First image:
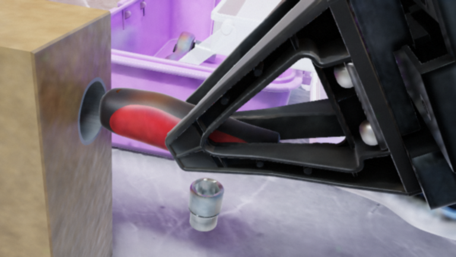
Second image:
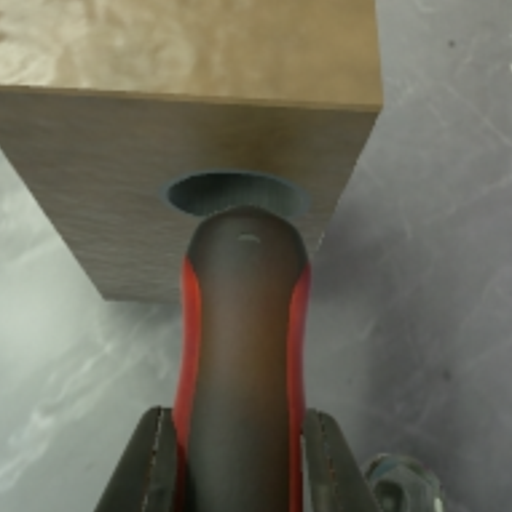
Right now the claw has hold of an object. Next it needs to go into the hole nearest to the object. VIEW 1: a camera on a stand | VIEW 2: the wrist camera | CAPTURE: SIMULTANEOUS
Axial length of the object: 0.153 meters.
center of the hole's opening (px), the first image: [93, 111]
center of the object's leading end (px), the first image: [102, 104]
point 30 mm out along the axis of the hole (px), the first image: [170, 125]
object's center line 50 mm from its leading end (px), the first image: [228, 141]
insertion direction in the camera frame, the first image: [-0.98, -0.18, 0.09]
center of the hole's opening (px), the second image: [235, 199]
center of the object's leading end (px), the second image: [249, 210]
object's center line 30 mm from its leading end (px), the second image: [239, 423]
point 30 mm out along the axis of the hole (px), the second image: [224, 402]
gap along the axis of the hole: 2.6 mm
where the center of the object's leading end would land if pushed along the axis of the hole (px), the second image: [249, 195]
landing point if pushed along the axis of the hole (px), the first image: [96, 103]

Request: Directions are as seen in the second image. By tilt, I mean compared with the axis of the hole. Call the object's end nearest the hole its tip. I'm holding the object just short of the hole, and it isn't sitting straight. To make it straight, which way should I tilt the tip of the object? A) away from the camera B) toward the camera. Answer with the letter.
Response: A

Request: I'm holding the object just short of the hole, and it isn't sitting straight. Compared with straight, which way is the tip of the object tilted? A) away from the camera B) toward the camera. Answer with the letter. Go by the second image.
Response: B

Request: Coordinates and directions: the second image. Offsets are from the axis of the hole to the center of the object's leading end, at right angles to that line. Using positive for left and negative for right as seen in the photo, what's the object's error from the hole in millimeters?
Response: -2.4 mm

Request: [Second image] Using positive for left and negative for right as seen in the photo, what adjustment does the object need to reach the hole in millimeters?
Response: +2.4 mm

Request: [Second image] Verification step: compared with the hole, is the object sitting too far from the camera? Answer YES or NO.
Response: NO

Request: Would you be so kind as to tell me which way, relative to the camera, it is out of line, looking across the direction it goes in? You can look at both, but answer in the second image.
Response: Toward the camera

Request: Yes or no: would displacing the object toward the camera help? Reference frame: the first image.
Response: Yes

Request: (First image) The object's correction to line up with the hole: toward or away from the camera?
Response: Toward

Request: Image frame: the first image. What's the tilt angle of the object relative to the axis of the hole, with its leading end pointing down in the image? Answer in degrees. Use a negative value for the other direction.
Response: -6
